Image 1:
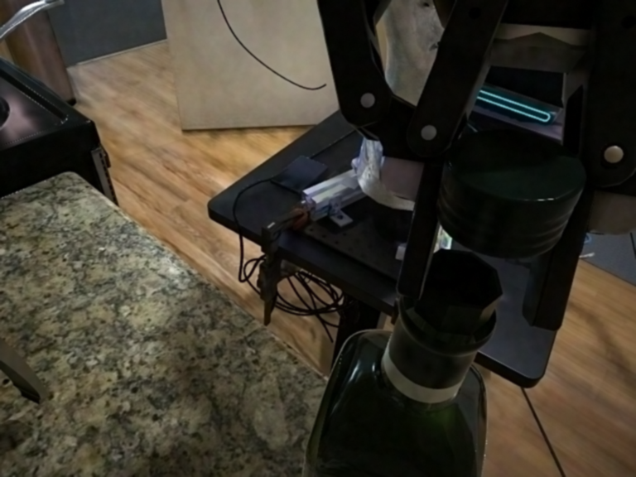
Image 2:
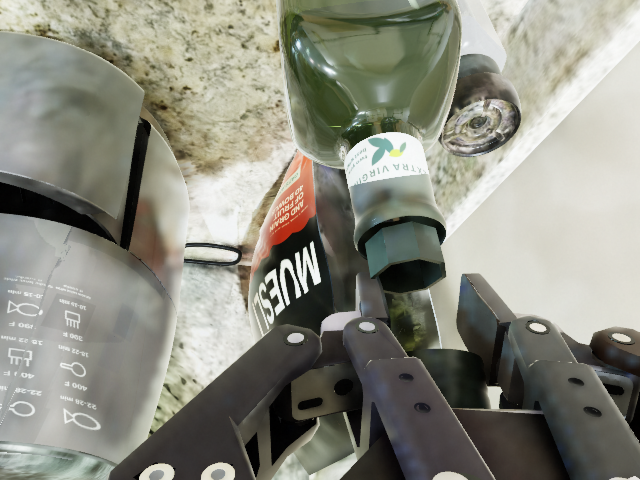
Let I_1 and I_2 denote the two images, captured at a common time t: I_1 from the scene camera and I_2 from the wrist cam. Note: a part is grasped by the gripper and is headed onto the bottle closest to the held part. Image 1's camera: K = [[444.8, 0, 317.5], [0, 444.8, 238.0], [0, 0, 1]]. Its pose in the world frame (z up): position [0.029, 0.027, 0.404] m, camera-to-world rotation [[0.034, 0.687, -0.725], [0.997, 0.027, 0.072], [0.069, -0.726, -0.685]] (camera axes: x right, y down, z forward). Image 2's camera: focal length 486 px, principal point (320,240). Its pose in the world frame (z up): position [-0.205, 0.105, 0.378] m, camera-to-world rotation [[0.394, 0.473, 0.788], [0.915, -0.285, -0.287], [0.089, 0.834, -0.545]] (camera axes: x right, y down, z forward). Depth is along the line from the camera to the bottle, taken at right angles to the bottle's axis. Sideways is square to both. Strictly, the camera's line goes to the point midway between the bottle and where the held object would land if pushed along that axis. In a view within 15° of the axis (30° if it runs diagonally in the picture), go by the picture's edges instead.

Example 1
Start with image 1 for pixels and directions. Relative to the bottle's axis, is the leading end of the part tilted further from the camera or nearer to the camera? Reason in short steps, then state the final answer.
If it were straight, the part would be seen about 55° from end-on
It's seen about 52° from end-on
Its back end leans 55 - 52 = 3° nearer to the camera, so its leading end points further from the camera
Final answer: further
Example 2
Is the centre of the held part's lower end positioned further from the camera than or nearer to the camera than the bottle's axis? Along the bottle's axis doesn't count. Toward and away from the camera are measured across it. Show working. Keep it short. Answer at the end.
Image 1: leading end at (496,216), bottle at (461,276)
Image 2: leading end at (430,364), bottle at (409,277)
Let g be the gap along the axis, d the offset away from image 1's camera, and s the offset to the right in image 1
s ≈ 2.2 mm
In image 1 it looks 18.1 mm out along the axis: 0.73 g + 0.69 d - 0.01 s = 18.1
In image 2 it looks 27.2 mm out along the axis: 0.89 g - 0.42 d + 0.18 s = 27.2
Solving: g = 28.4 mm, d = -3.7 mm
Final answer: nearer
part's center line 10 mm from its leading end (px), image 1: (506,185)
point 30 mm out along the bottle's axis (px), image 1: (494,201)
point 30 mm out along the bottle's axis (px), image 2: (428,365)
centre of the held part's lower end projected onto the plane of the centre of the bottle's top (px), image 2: (412,282)
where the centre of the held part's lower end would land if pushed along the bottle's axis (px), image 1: (464,287)
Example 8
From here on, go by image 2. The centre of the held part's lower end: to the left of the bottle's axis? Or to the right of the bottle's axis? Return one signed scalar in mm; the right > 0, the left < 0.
0.6
